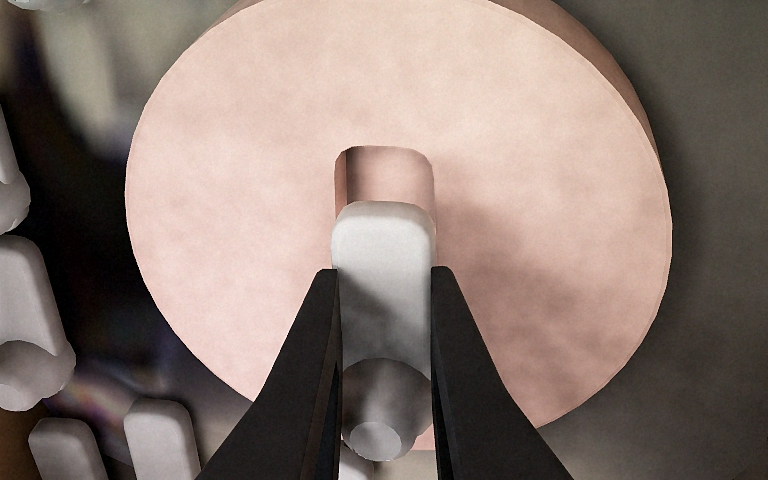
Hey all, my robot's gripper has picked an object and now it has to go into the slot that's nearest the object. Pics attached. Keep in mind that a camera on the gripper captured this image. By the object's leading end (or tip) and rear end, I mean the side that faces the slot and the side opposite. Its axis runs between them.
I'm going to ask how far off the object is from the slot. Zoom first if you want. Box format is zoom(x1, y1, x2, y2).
zoom(120, 50, 550, 480)
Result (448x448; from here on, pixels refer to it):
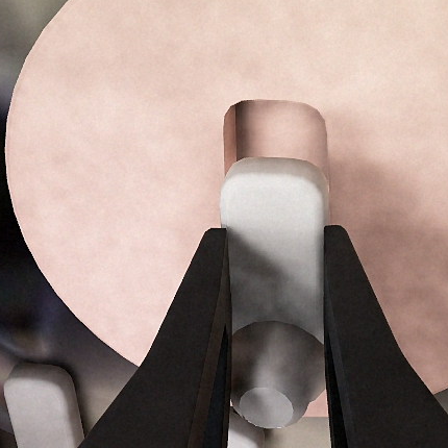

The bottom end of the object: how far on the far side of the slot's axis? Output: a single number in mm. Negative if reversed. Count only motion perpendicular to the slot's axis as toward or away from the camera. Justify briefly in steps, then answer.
Leading end at (281, 272), slot at (277, 214)
Gap along the axis ≈ 20.0 mm
Pushed straight in, it lands at (297, 209)
Its miss has a component of 9.3 px towards the camera
Scale that way ≈ 4.29 px/mm
Offset = 9.3 / 4.29 = 2.2 mm
Answer: -2.2

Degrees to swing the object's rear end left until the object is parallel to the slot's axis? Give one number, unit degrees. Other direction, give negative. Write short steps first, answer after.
Leading end at (281, 272)
10 mm back along its center line: (272, 307)
If it were straight, that would be at (272, 308)
The difference has a component of 0.6 px left
At about 6.1 px/mm, that's 0.6 / 6.1 = 0.1 mm
Its rear end leans asin(0.1 / 10) = 1° that way, so its leading end points right
Answer: -1

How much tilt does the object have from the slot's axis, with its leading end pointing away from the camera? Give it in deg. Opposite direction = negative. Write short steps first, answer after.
Leading end at (281, 272)
10 mm back along its center line: (272, 307)
If it were straight, that would be at (272, 308)
The difference has a component of 1.7 px towards the camera
At about 4.68 px/mm, that's 1.7 / 4.68 = 0.4 mm
Its rear end leans asin(0.4 / 10) = 2° that way, so its leading end points away from the camera
Answer: +2

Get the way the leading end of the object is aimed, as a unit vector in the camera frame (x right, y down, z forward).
[0.16, -0.50, 0.85]

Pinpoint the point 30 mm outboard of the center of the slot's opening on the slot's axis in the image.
(249, 313)

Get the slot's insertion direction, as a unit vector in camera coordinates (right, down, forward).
[0.16, -0.53, 0.83]

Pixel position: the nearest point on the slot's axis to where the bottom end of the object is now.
(259, 276)
